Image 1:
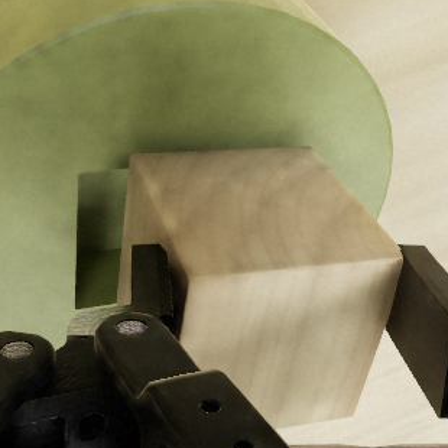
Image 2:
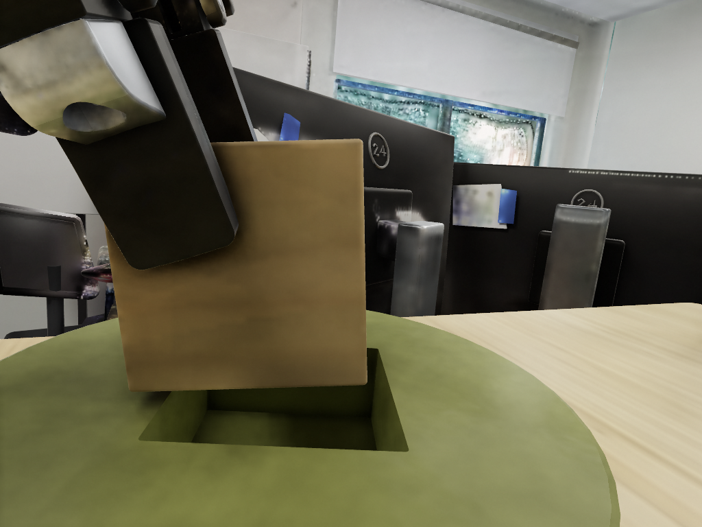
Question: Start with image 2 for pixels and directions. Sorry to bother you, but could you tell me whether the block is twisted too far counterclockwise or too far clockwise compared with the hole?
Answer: Clockwise

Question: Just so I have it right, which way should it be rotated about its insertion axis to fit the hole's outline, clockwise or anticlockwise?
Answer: Anticlockwise

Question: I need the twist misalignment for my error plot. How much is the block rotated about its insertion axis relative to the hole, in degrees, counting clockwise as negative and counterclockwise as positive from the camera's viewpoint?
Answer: -2°

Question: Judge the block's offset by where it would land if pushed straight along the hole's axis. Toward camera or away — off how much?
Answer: 11 mm away from the camera.

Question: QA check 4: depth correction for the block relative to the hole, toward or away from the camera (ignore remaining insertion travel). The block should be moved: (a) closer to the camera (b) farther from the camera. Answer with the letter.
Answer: a

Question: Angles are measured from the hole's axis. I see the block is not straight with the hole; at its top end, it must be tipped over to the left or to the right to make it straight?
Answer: It must be tipped to the right.

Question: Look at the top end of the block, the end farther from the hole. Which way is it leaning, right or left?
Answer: Left

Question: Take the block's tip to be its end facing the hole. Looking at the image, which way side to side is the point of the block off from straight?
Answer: Right

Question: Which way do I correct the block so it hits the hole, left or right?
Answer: right
